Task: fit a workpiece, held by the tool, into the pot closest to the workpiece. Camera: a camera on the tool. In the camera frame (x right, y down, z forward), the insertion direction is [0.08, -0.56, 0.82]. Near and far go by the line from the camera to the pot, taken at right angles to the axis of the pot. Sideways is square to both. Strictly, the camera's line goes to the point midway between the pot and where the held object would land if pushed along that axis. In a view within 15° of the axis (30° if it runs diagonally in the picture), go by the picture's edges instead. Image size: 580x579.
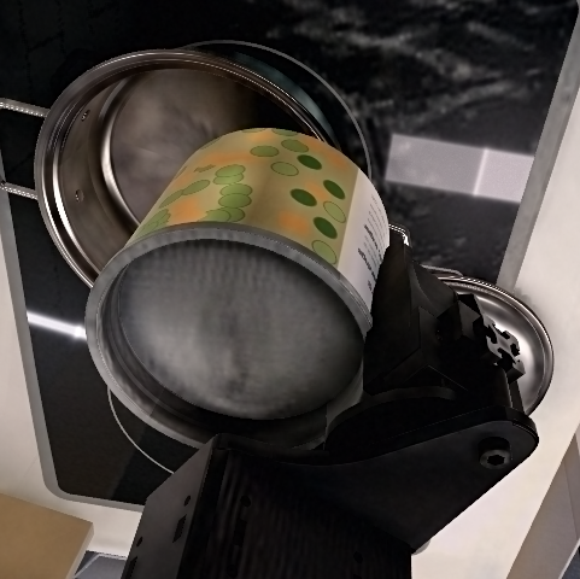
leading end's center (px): (277, 234)
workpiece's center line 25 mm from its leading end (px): (259, 282)
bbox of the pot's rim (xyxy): [46, 63, 346, 335]
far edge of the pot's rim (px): (148, 320)
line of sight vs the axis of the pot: 33.5°
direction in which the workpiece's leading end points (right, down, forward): [0.08, -0.57, 0.82]
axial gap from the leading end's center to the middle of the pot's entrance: 1.07 cm
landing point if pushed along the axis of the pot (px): (284, 217)
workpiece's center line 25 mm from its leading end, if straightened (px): (259, 282)
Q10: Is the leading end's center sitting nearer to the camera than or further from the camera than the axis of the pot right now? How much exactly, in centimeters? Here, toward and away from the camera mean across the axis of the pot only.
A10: 1.40 cm nearer
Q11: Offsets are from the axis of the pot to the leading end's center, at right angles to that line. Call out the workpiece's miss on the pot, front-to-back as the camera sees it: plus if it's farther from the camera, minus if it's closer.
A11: -14.0 mm
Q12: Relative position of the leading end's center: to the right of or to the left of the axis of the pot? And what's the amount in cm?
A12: 2.39 cm right
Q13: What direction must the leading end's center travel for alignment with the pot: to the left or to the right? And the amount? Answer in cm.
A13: 2.39 cm left
